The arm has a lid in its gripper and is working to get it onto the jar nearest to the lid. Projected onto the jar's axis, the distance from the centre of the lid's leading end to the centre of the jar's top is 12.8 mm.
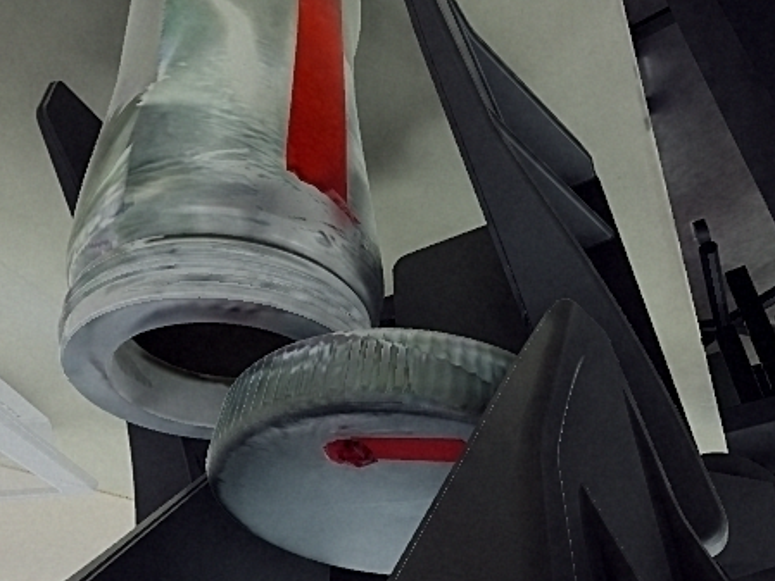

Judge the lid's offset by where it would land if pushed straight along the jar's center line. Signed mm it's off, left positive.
-26.6 mm

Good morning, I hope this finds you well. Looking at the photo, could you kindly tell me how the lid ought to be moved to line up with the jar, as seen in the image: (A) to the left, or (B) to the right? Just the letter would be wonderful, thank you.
A

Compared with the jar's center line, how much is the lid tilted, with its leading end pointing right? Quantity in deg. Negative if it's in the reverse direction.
10

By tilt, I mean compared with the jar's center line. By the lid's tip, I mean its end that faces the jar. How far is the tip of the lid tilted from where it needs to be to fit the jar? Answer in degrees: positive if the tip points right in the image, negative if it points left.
+10°

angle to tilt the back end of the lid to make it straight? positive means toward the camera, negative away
-7°

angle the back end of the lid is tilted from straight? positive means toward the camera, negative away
+7°

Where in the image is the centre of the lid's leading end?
(406, 446)

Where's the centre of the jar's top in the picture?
(226, 383)

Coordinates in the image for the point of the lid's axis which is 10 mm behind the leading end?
(401, 509)

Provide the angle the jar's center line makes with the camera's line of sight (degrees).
61 degrees

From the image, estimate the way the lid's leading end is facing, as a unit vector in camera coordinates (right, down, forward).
[0.06, -0.80, 0.60]

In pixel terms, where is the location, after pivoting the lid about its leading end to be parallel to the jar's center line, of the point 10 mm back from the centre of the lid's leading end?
(412, 512)

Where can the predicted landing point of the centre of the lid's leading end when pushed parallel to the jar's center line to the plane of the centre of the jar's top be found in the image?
(400, 370)
